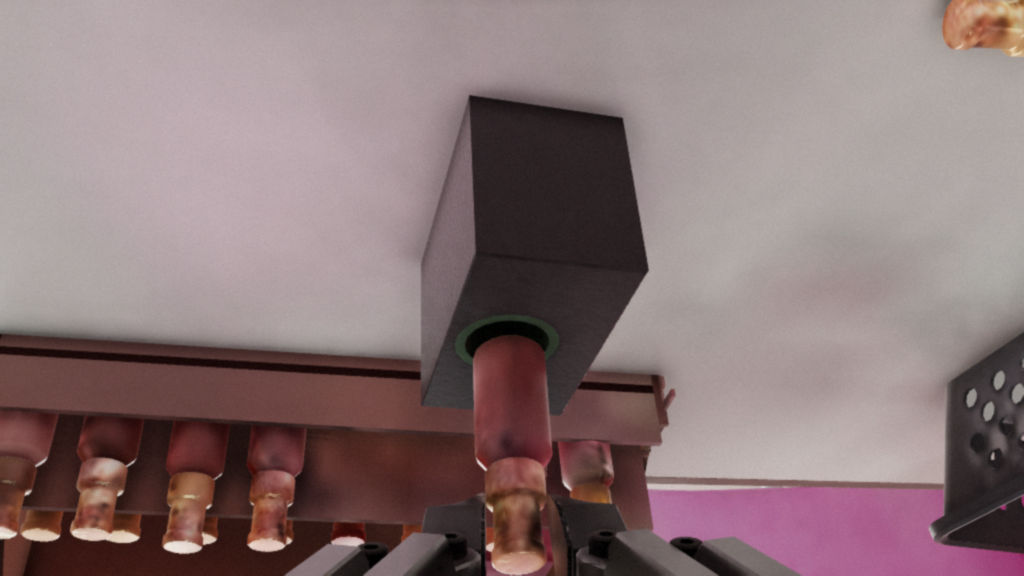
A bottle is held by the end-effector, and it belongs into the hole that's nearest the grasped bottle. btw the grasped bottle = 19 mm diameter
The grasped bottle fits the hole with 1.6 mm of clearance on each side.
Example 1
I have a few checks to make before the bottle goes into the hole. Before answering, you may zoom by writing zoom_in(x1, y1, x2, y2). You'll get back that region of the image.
zoom_in(260, 146, 690, 576)
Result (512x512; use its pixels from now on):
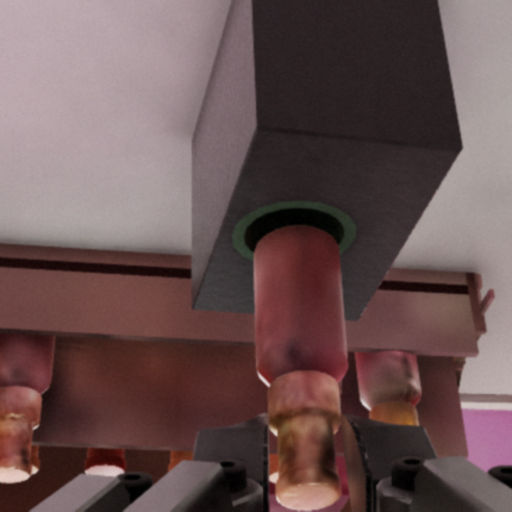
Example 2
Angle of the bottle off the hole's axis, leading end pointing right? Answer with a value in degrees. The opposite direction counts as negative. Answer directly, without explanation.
0
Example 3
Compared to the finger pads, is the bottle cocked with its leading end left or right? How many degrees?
1 deg left
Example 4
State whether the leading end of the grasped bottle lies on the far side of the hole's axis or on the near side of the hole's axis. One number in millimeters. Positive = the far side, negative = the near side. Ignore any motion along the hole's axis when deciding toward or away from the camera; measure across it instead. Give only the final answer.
2
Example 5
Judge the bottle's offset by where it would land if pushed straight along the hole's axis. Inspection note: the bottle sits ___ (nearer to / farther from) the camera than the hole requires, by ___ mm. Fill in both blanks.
Farther from, 2 mm
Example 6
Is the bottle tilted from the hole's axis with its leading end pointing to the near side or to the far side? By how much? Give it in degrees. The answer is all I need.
3 deg to the far side
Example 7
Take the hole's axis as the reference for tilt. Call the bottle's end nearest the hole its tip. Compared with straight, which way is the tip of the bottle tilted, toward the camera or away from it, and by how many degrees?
Away from the camera, 3°
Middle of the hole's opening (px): [294, 235]
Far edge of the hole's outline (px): [295, 261]
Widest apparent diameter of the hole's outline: 100 px
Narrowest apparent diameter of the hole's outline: 53 px
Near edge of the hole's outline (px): [292, 207]
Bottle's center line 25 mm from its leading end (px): [301, 345]
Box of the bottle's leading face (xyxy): [254, 221, 338, 269]
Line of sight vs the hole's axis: 58 deg
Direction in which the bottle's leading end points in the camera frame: [-0.05, -0.78, 0.62]
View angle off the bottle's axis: 55 deg
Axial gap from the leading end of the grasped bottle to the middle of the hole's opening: 2 mm
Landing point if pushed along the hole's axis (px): [295, 239]
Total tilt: 3 deg
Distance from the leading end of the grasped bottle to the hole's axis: 2 mm
